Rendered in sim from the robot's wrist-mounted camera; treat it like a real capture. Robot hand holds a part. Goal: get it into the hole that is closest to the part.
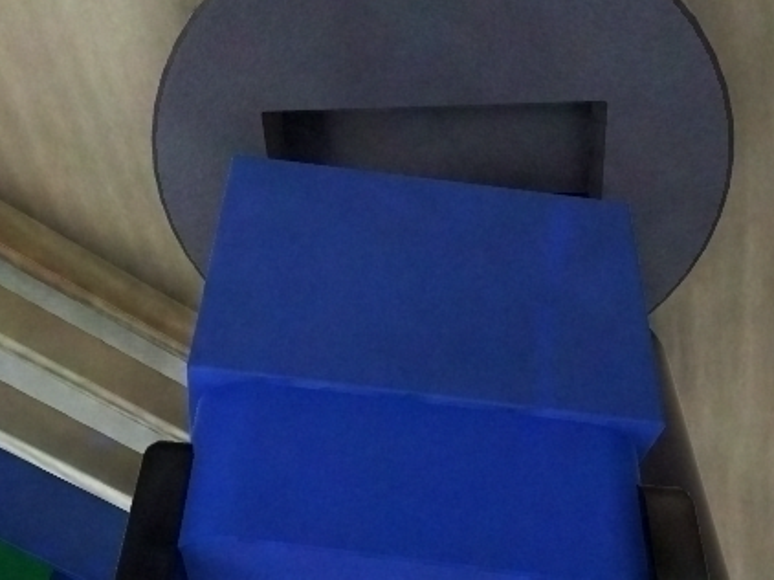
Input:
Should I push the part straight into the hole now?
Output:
No. Swing the part's back end 15° closer to the camera, pivoting on its leading end. Twist it 11° counterclockwise, as seen from its back end. Move the part 0.27 cm right and 0.59 cm farther from the camera. Then slide it straight in.
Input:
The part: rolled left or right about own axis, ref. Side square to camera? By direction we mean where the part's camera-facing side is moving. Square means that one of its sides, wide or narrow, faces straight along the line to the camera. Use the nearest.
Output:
right
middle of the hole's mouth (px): (433, 179)
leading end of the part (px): (417, 239)
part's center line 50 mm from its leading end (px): (407, 539)
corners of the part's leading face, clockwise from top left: (232, 154), (631, 203), (577, 314), (230, 271)
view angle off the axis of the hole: 33°
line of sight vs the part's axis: 51°
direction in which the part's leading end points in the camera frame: [0.08, -0.71, 0.70]
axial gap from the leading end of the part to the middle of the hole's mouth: 2.75 cm
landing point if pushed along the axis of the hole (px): (420, 153)
